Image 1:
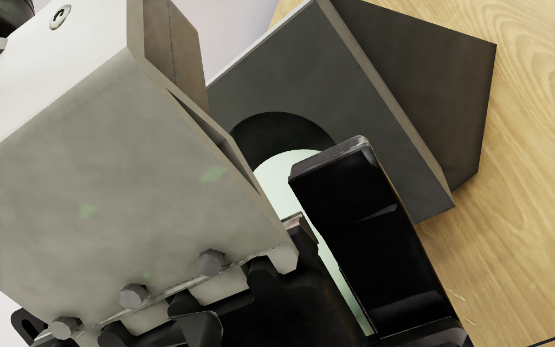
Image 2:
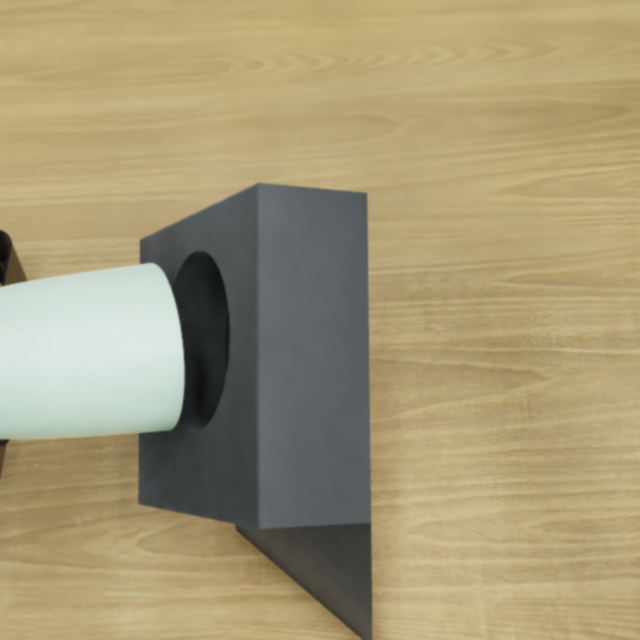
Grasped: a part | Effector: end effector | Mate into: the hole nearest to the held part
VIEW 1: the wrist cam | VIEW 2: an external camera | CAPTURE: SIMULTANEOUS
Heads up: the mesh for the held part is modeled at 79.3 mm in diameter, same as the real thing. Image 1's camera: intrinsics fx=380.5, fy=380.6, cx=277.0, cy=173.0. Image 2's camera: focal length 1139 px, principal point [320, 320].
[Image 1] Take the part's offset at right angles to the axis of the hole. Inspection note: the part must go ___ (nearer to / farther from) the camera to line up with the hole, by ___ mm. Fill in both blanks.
Nearer to, 15.2 mm
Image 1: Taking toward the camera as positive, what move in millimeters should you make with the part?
15.2 mm
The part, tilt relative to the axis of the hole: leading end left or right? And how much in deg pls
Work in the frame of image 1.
7.7 deg left
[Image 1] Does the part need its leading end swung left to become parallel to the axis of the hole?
No
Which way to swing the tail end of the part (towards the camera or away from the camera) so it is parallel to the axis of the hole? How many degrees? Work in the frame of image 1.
2.6 deg away
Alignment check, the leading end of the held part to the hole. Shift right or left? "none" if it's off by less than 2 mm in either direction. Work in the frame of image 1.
Left
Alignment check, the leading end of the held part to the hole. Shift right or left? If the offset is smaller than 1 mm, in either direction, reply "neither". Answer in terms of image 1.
Left
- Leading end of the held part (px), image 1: [303, 202]
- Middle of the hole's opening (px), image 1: [280, 169]
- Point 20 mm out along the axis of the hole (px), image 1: [275, 186]
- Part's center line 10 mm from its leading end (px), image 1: [303, 211]
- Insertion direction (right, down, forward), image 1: [0.16, -0.52, 0.84]
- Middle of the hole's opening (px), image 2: [195, 340]
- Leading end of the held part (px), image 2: [160, 346]
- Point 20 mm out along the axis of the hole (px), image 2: [152, 339]
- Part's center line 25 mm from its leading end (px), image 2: [106, 352]
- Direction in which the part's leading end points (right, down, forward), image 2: [0.92, -0.10, 0.39]
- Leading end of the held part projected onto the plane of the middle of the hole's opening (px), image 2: [176, 346]
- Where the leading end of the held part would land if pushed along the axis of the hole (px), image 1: [304, 195]
